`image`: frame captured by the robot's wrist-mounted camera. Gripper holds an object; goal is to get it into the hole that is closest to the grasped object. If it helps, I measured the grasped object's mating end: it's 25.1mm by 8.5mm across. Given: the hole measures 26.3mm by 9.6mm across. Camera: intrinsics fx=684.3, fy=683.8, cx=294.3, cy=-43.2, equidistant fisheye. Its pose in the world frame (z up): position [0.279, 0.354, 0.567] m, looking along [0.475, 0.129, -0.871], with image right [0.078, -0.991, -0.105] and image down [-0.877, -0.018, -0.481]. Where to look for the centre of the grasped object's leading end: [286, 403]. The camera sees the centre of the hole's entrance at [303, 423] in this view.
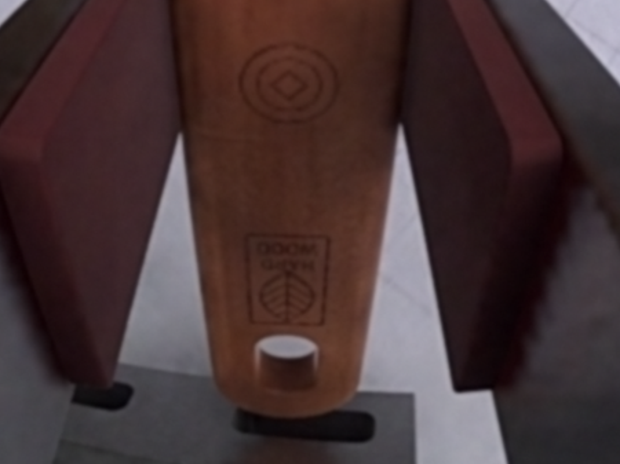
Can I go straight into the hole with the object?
Not yet. Tilt the object's back end 22° away from the camera, pivoting on its leading end. Roll it 6° clockwise, as seen from its back end. Move the object 3 mm right and 2 mm towards the camera. Then slide it straight in.
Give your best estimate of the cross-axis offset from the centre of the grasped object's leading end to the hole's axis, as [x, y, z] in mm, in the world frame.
[-1.0, -3.5, 1.6]
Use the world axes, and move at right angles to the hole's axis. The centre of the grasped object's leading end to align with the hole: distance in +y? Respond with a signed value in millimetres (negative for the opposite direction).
-3
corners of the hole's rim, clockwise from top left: [238, 400], [376, 411], [374, 444], [228, 431]
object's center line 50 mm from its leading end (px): [288, 233]
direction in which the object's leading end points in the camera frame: [-0.01, 0.90, 0.43]
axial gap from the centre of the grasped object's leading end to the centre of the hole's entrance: 3 mm
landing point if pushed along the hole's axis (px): [286, 415]
